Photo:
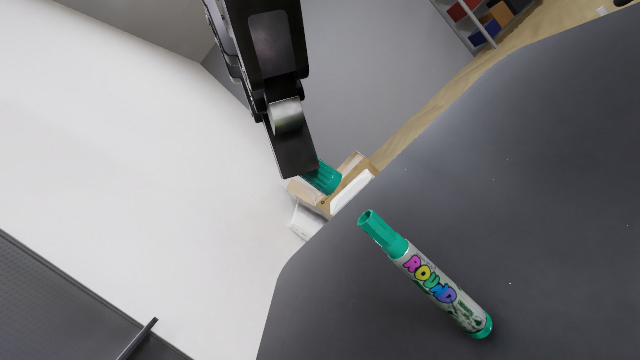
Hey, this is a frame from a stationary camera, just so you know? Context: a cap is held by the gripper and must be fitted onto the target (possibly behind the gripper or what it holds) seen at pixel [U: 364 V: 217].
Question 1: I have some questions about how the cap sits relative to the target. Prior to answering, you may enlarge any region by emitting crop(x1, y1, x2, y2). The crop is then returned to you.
crop(300, 150, 400, 250)
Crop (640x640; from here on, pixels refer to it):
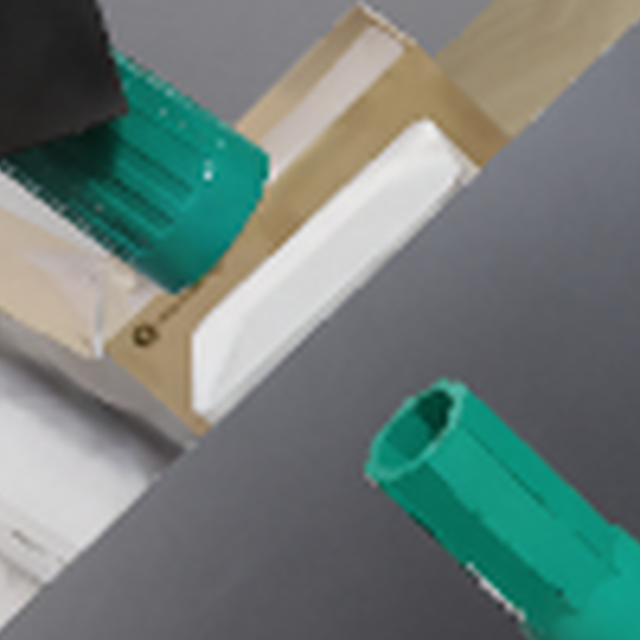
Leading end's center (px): (218, 222)
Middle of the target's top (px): (414, 430)
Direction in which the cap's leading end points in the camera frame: [0.80, 0.56, 0.22]
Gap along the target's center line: 26.0 mm
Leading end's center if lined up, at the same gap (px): (222, 248)
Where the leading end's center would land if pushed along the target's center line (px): (399, 394)

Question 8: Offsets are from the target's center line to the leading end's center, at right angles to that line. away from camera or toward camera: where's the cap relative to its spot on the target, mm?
away from camera, 8.8 mm

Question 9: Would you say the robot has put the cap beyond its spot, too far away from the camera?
Yes

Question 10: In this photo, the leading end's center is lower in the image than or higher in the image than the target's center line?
Higher

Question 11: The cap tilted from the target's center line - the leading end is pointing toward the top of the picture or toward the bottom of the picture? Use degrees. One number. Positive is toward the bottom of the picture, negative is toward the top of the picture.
-8

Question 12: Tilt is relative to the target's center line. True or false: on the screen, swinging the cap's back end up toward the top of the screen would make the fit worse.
False

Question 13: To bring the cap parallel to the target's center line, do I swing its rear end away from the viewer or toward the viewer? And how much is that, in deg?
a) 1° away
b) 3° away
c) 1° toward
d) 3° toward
b
